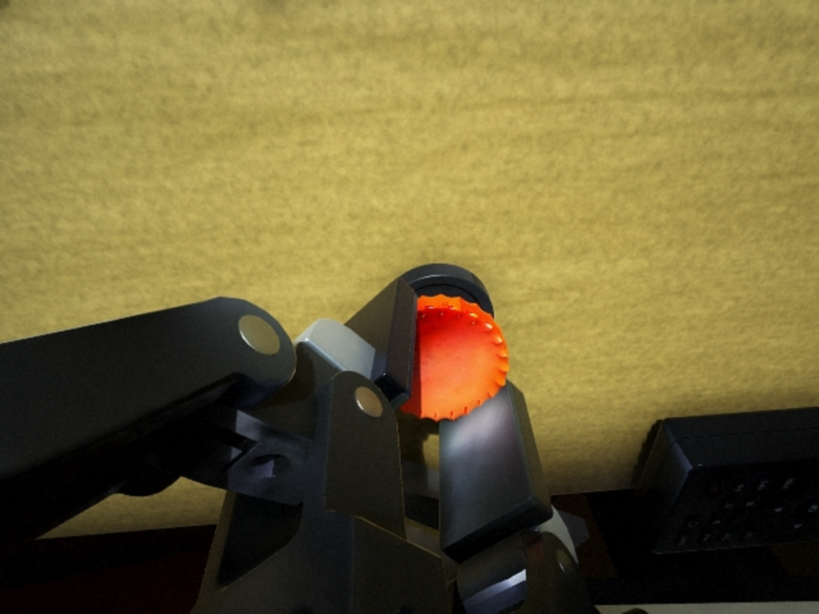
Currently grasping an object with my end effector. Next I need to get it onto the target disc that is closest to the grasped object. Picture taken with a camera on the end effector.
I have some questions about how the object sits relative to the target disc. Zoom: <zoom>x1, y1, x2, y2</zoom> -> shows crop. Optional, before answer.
<zoom>300, 140, 550, 390</zoom>
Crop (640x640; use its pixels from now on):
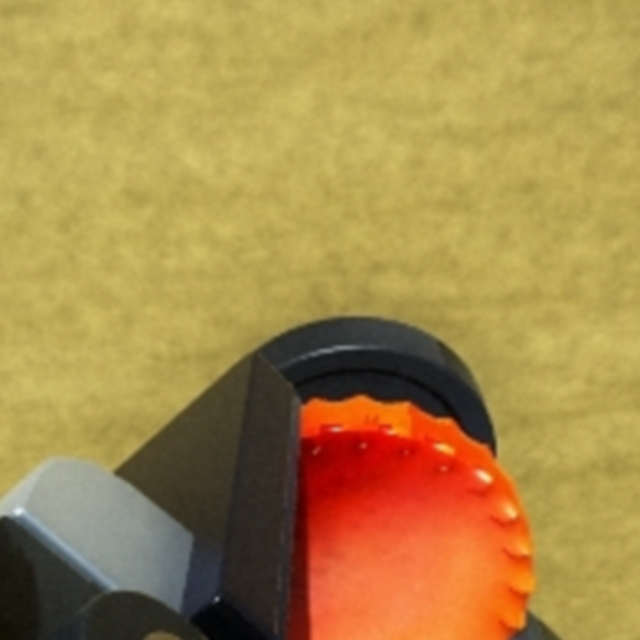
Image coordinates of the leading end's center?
(355, 544)
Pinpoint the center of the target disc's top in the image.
(353, 470)
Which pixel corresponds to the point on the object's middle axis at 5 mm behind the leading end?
(355, 575)
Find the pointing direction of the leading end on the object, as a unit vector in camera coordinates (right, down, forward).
[0.06, -0.47, 0.88]
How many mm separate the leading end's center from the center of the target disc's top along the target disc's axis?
19.8 mm
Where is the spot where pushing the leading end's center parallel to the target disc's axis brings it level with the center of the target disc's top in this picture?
(335, 424)
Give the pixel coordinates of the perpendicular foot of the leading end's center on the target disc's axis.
(375, 593)
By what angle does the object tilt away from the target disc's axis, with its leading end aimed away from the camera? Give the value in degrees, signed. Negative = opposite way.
8
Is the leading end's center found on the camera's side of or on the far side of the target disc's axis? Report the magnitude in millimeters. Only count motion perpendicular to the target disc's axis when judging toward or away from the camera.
Camera's side, 6.5 mm
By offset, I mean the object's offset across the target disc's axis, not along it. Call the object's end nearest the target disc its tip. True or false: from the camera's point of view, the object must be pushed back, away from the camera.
True
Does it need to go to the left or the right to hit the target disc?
right
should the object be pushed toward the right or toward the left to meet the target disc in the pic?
toward the right
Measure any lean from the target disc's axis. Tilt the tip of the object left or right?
Left
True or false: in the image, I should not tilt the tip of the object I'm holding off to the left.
False
